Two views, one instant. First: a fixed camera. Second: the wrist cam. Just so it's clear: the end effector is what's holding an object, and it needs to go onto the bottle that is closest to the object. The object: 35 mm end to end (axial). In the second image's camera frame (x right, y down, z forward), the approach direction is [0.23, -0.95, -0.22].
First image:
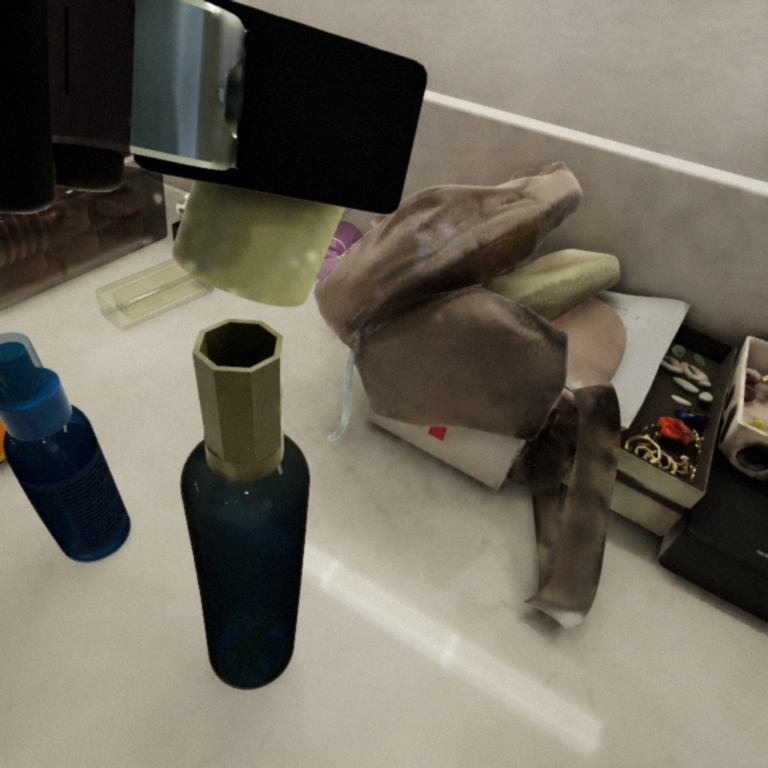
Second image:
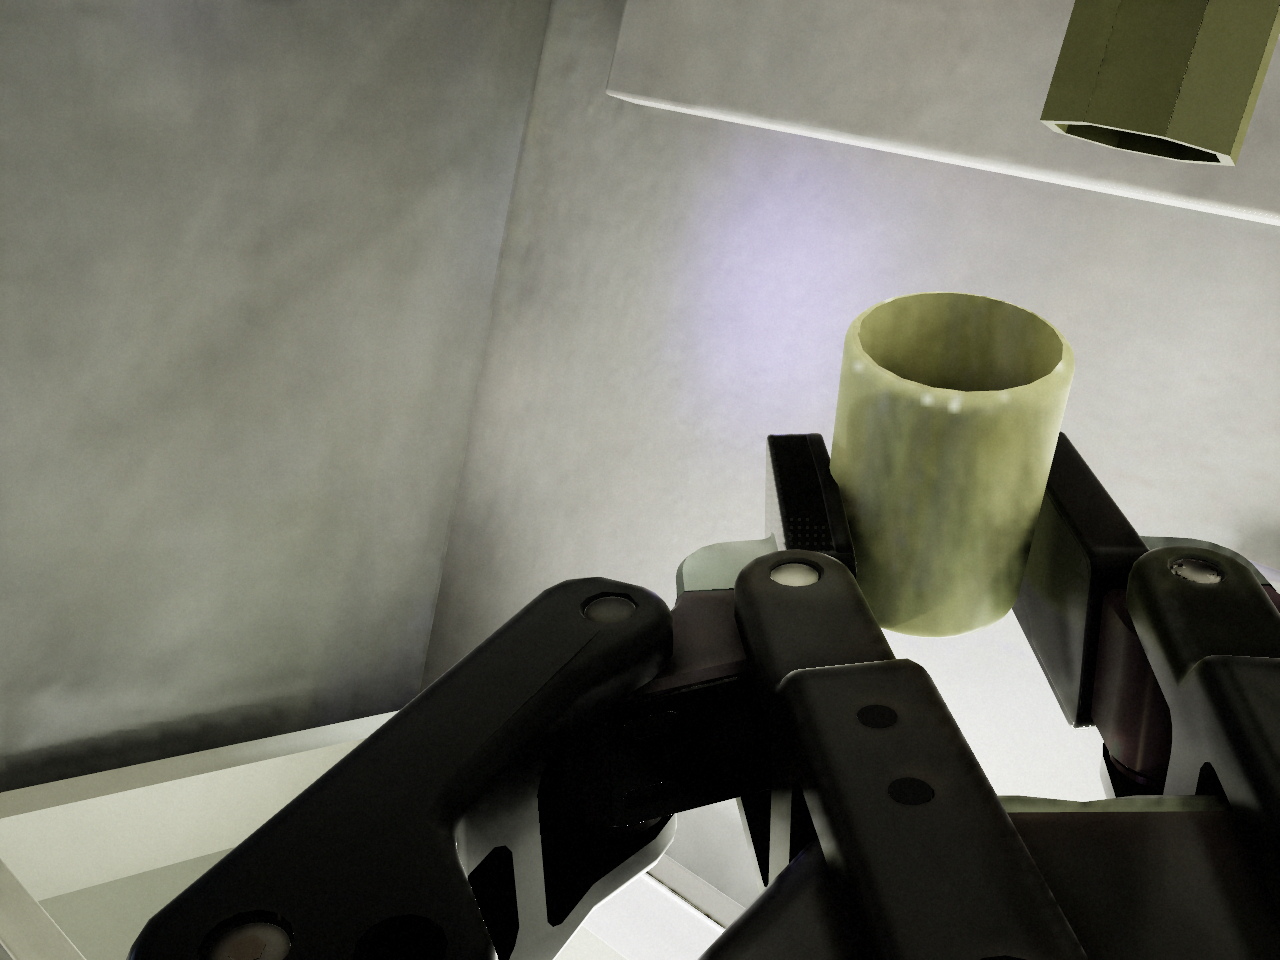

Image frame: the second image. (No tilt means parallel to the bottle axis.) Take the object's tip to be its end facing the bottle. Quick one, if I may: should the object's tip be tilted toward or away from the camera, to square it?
Away
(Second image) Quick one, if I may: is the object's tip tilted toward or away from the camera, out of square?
Toward
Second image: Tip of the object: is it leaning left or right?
Left.
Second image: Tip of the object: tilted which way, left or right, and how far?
6° to the left
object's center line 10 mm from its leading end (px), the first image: (257, 229)
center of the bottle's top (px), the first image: (238, 344)
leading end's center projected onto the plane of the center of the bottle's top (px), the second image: (1024, 115)
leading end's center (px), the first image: (239, 280)
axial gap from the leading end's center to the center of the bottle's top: 24.3 mm
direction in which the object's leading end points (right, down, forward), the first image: [-0.40, 0.86, 0.31]
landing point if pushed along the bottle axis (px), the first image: (246, 378)
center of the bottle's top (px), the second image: (1136, 143)
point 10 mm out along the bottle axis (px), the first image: (236, 307)
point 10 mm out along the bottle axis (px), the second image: (1107, 236)
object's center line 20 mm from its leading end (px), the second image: (938, 485)
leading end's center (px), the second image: (959, 338)
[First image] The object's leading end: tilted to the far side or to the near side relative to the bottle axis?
near side
